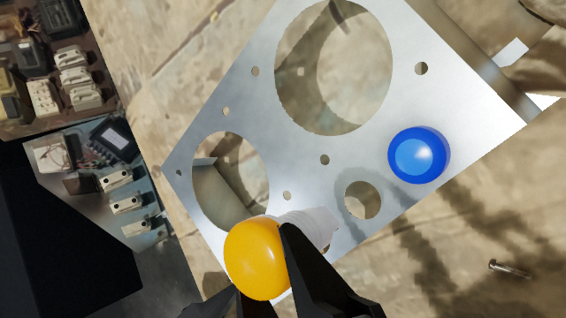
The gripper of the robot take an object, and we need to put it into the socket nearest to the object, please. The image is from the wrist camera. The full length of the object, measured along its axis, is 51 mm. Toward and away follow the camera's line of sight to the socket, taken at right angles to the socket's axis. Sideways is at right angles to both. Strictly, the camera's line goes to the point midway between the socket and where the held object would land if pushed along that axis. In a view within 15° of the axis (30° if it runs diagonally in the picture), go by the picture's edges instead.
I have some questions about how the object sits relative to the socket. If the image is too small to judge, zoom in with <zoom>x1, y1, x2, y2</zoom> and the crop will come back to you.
<zoom>230, 90, 450, 310</zoom>
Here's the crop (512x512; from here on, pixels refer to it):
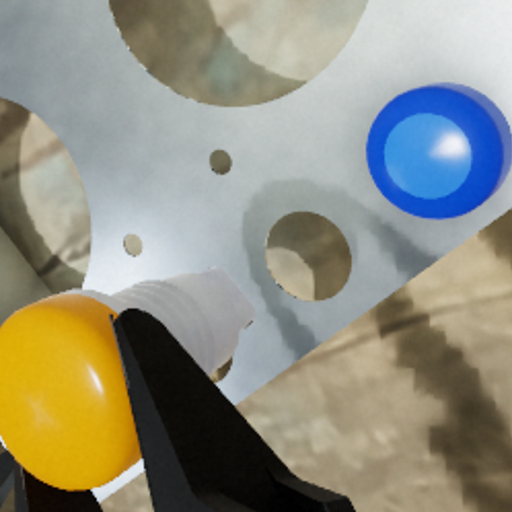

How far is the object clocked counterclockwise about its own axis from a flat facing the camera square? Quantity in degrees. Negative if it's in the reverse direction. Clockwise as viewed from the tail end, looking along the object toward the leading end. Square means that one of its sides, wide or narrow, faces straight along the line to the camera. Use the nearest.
+11

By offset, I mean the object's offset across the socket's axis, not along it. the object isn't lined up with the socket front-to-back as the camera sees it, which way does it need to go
back, away from the camera

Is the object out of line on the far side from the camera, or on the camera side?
On the camera side, 5.0 mm.

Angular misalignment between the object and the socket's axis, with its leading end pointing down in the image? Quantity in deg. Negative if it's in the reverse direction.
+1

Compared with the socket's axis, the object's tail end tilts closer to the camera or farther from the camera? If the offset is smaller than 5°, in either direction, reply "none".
none

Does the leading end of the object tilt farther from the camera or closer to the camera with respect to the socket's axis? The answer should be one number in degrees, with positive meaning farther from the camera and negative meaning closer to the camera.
0

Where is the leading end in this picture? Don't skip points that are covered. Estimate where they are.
(219, 307)

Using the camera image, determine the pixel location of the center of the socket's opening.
(306, 256)

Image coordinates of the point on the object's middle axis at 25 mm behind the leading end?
(143, 350)

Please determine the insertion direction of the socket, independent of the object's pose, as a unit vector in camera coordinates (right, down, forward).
[0.57, -0.15, 0.81]

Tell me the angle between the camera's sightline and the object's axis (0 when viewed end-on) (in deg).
34

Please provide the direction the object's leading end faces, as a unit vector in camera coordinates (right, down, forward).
[0.58, -0.14, 0.80]

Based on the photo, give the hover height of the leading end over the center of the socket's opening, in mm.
49.5

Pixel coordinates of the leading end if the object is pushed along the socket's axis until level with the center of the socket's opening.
(322, 245)

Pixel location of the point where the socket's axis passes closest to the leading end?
(201, 320)

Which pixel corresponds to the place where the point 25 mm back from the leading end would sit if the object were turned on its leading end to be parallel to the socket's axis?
(145, 352)

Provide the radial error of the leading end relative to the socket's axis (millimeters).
5.0
